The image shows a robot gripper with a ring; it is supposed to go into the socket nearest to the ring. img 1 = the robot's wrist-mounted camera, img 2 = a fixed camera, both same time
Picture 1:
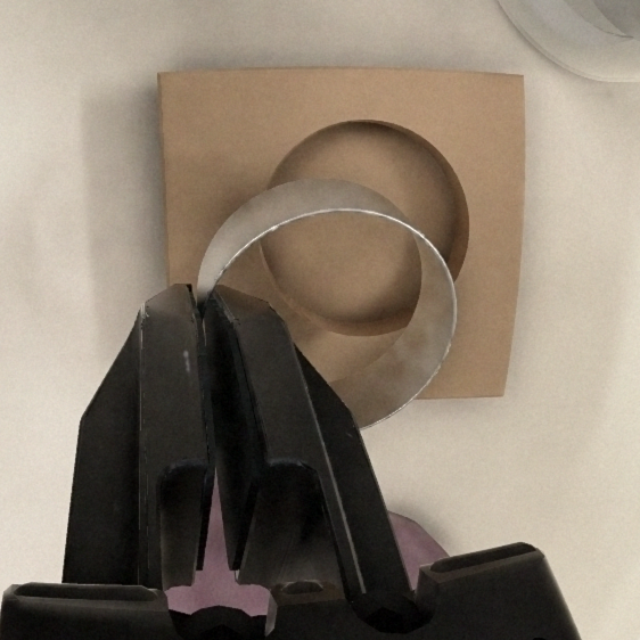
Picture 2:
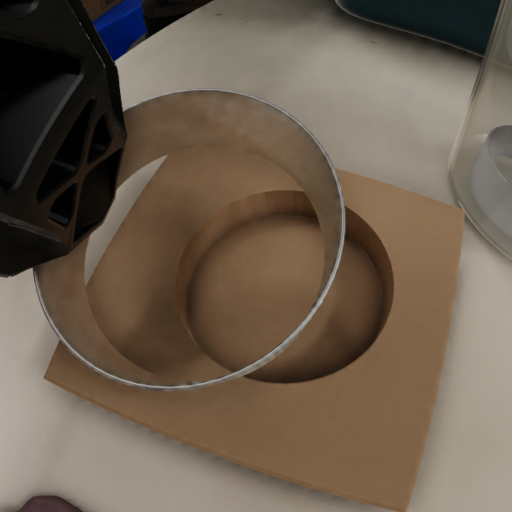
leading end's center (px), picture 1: [314, 292]
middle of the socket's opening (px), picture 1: [366, 230]
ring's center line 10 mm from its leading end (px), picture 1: [324, 317]
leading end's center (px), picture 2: [197, 252]
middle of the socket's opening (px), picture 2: [284, 273]
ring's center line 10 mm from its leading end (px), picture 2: [185, 233]
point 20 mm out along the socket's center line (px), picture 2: [283, 219]
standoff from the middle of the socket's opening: 17.3 mm
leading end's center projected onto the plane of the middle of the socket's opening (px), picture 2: [213, 294]
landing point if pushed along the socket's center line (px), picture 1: [309, 273]
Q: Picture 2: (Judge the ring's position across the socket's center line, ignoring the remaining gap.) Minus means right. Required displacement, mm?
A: -16.4 mm
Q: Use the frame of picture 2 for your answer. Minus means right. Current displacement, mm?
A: 16.4 mm
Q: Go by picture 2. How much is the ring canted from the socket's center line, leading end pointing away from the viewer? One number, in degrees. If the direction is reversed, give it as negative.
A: 15
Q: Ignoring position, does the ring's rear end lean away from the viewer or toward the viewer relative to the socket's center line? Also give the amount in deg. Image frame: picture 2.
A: 15 degrees toward
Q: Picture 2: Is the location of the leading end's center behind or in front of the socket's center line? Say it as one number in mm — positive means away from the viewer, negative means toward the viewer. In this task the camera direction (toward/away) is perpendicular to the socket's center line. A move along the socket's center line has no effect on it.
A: -1.5
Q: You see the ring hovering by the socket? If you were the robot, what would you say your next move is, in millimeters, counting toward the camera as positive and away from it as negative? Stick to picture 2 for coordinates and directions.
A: -1.5 mm
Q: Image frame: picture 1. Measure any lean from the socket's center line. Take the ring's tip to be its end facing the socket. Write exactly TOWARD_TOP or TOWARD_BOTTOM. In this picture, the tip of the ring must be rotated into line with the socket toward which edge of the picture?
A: TOWARD_BOTTOM
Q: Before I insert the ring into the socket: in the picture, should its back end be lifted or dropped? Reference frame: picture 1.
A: Lifted
